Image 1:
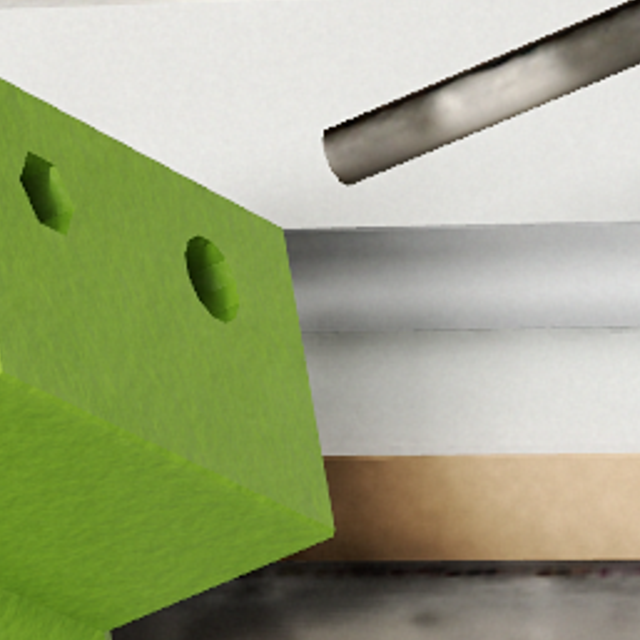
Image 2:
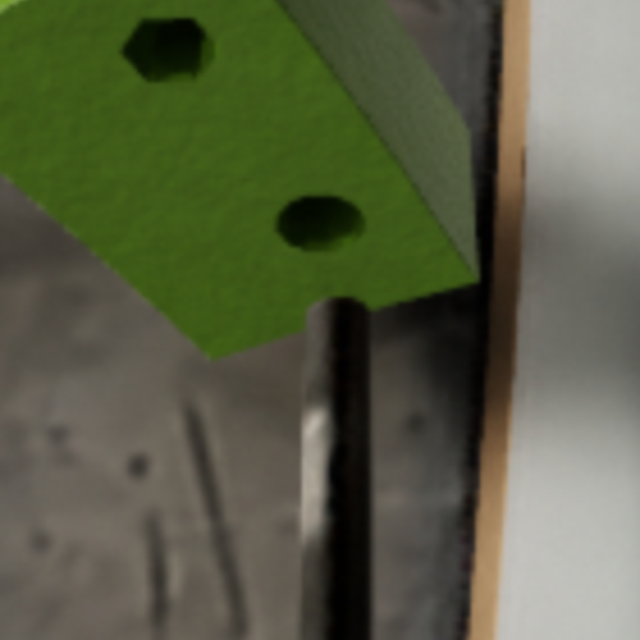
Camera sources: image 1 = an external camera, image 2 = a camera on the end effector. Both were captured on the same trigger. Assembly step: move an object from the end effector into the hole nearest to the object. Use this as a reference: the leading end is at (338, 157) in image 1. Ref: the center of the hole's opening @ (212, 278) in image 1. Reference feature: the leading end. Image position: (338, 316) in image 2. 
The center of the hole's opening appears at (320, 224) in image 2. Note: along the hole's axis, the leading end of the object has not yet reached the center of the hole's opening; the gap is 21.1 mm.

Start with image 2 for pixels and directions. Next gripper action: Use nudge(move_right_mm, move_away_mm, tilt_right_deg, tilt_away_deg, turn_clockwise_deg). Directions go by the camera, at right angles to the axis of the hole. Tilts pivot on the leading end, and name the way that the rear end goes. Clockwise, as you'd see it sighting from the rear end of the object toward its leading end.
nudge(-2.3, 6.3, 0, -2, 0)

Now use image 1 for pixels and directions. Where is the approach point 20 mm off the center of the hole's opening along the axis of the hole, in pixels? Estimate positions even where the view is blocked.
(360, 212)

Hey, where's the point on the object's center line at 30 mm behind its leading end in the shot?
(573, 58)

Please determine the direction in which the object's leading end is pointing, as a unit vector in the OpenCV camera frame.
[-0.81, 0.37, 0.45]

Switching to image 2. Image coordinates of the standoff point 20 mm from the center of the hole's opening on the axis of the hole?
(316, 344)

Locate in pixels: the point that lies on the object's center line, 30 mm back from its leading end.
(335, 555)

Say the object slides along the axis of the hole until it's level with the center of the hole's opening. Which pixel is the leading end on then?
(341, 188)

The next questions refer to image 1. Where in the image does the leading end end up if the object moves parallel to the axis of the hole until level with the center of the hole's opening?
(183, 227)

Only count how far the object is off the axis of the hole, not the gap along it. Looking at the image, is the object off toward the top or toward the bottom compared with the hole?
It's off toward the top of the image.

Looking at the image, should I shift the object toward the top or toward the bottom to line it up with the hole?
Shift it toward the bottom of the image.
